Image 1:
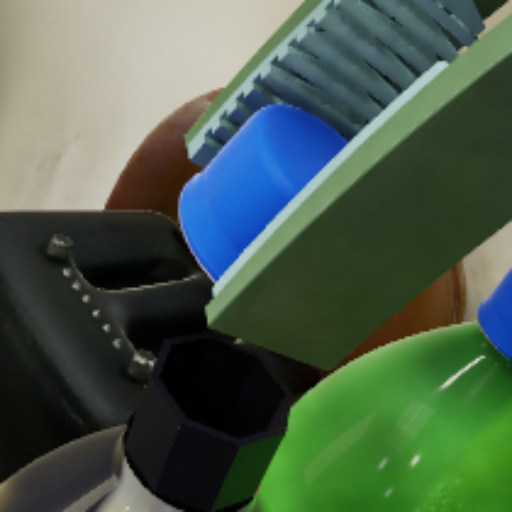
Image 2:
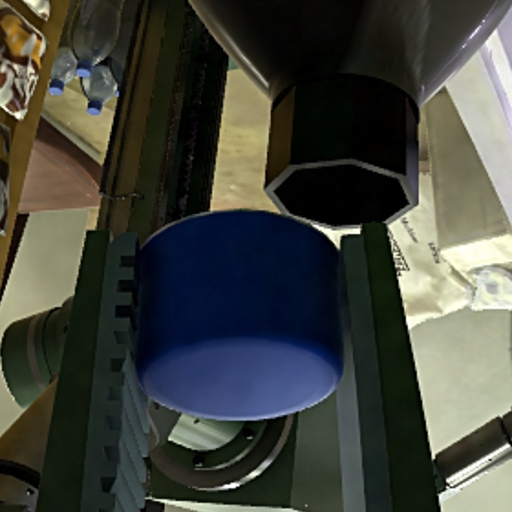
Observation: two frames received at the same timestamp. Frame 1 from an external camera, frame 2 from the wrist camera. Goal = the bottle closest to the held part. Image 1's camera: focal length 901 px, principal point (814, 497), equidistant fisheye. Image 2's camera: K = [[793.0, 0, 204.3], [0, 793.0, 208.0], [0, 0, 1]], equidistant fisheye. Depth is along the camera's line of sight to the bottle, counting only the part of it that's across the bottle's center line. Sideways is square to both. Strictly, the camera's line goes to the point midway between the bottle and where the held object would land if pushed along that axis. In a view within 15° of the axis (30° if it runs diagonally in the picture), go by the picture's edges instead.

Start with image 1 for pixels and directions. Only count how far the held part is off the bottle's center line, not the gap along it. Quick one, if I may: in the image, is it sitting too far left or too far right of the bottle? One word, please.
left
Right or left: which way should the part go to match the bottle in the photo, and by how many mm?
Right, 5.0 mm
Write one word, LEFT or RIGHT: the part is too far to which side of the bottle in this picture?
LEFT
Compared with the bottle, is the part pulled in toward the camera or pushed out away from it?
Pushed out
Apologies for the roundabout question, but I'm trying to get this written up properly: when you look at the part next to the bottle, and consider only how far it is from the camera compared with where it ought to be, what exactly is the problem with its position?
It's too far from the camera
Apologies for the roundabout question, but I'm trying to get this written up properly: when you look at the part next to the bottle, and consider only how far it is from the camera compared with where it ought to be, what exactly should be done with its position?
Move it closer to the camera
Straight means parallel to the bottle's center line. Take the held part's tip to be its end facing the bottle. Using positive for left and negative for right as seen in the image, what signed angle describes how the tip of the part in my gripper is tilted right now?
14°
